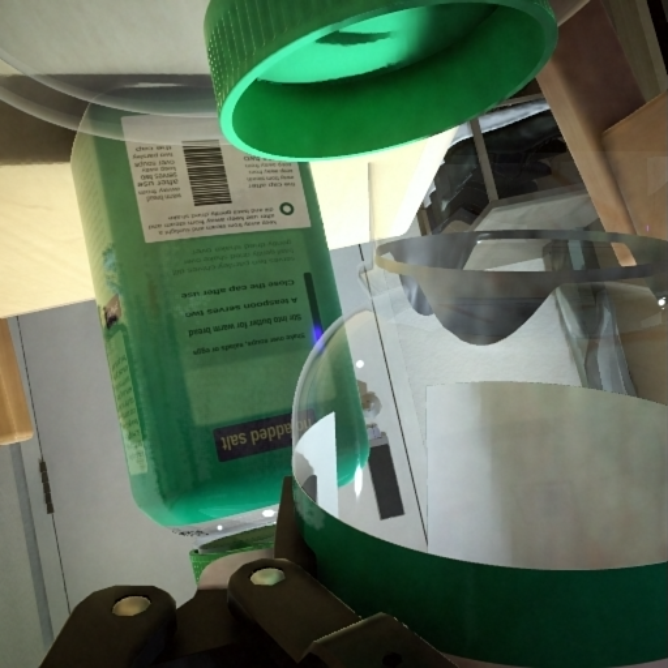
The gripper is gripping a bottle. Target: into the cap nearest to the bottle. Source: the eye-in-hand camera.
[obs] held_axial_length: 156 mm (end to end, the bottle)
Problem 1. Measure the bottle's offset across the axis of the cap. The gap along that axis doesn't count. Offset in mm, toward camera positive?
4.9 mm
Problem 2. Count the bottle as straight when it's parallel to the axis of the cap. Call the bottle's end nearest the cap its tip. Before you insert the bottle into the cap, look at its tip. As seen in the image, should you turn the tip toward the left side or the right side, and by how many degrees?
The left side, 13.9 degrees
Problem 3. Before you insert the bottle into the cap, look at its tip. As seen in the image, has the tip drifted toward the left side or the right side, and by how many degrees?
The right side, 13.9 degrees
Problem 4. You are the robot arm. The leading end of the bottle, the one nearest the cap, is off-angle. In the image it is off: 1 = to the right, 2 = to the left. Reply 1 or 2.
1
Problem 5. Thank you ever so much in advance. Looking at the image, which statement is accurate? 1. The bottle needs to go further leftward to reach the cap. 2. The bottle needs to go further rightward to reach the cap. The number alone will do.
1
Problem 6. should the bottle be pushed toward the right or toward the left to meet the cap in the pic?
toward the left
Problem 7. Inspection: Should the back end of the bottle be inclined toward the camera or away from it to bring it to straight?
The back end should be inclined 17.9° toward the camera.
